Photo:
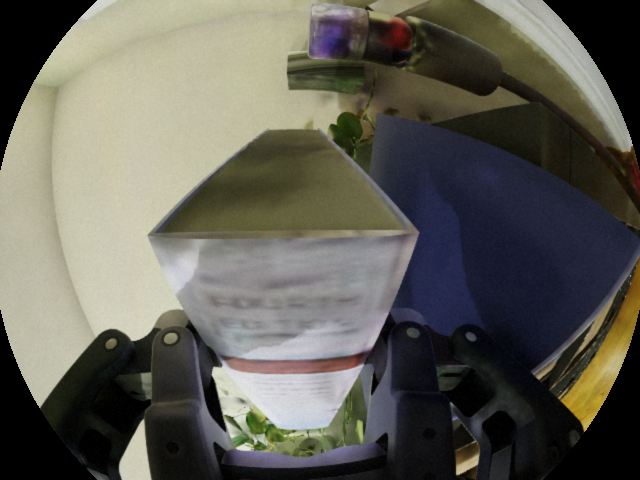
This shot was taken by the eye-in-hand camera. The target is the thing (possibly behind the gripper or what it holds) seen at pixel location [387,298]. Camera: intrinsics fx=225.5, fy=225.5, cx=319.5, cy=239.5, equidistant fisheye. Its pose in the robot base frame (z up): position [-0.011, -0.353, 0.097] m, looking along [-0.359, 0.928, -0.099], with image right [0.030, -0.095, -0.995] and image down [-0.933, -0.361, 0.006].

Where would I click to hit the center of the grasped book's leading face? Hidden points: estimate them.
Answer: (324, 284)

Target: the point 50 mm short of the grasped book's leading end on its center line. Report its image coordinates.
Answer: (265, 285)

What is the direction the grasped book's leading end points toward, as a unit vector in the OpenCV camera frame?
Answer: [0.99, -0.02, 0.10]

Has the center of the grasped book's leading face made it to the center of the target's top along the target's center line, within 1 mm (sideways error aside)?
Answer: No

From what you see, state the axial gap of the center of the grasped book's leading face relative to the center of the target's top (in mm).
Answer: 46.6 mm

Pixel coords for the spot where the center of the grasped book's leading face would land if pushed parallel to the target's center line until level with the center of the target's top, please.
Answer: (377, 281)

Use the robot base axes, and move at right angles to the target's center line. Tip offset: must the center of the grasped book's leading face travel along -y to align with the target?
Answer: Yes

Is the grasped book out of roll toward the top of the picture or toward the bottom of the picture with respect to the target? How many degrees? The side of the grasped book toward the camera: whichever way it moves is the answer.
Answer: 0°

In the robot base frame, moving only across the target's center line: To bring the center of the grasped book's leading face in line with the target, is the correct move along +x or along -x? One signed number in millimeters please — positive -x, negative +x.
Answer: -0.5

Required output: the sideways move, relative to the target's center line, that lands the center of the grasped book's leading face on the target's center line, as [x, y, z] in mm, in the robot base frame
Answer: [0.5, -26.5, 0.0]

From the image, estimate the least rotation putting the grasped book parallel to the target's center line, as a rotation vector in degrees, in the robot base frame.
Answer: [0, 1, 0]

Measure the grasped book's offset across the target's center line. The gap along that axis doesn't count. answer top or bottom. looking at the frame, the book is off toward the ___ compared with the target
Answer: top

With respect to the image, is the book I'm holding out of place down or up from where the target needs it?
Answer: up

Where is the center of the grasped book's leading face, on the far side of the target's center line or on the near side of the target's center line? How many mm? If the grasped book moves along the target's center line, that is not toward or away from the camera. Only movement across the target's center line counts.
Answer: Far side, 22.1 mm

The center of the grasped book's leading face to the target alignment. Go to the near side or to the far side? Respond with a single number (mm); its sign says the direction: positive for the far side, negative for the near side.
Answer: -22.1

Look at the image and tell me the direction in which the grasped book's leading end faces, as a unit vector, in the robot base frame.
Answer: [0.01, 0.00, -1.00]

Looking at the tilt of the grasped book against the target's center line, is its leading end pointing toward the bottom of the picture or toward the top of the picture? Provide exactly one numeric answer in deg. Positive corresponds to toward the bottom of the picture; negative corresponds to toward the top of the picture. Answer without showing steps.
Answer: -1

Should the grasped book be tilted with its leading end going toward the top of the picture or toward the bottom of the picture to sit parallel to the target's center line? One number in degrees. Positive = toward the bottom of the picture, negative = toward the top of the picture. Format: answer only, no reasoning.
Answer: 1

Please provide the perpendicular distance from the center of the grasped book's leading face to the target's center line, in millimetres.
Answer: 26.5 mm
